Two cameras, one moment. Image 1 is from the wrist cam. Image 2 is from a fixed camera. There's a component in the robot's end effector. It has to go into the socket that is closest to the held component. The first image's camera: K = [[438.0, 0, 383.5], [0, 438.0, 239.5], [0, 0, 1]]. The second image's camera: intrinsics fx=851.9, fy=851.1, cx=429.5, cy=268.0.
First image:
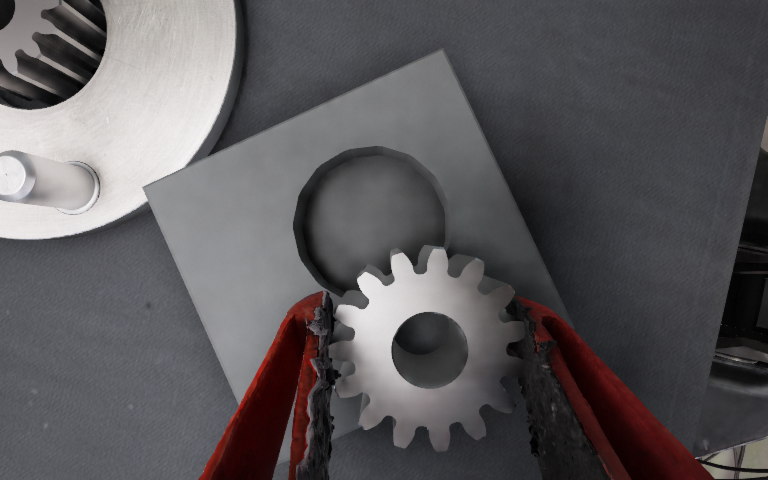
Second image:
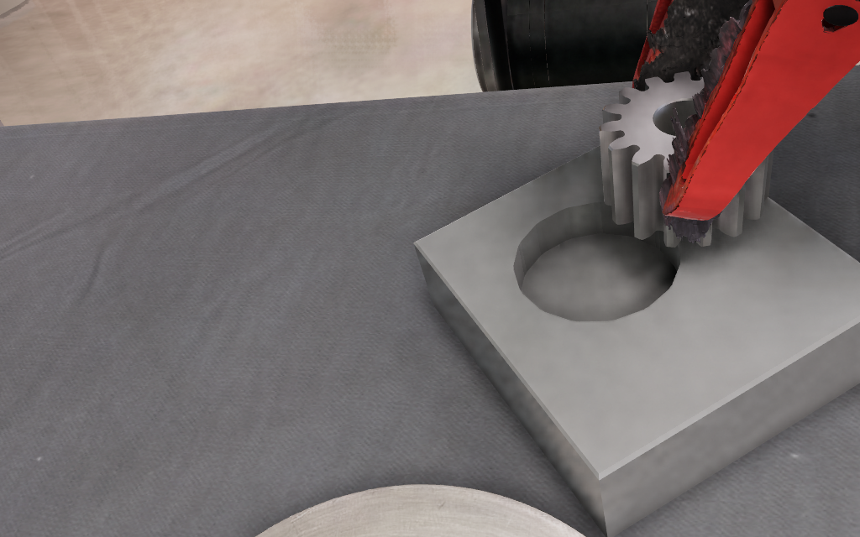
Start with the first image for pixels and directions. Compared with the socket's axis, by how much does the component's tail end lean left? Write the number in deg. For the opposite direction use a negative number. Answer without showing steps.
-1
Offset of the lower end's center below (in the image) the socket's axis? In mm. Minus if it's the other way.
27
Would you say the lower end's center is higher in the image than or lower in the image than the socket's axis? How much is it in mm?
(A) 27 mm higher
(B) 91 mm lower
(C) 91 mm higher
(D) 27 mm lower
D
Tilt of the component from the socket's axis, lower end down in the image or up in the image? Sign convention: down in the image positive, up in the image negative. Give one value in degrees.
-1
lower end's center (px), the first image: (420, 325)
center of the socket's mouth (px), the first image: (372, 224)
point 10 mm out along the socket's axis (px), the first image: (370, 222)
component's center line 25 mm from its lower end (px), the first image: (429, 349)
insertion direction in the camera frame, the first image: [0.02, 0.02, 1.00]
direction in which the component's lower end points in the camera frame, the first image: [0.00, 0.00, 1.00]
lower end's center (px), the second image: (684, 193)
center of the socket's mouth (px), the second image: (595, 258)
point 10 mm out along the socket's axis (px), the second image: (591, 232)
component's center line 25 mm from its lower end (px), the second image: (685, 118)
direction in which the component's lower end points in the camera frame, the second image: [0.19, 0.69, 0.70]
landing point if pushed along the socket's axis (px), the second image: (684, 207)
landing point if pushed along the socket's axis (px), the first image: (418, 322)
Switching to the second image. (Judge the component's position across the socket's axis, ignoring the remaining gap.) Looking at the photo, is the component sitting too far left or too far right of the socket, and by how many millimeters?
Too far right, 24 mm
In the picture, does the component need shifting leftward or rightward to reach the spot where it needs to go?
It needs shifting leftward.
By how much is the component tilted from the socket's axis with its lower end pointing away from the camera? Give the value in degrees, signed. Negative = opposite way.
-1
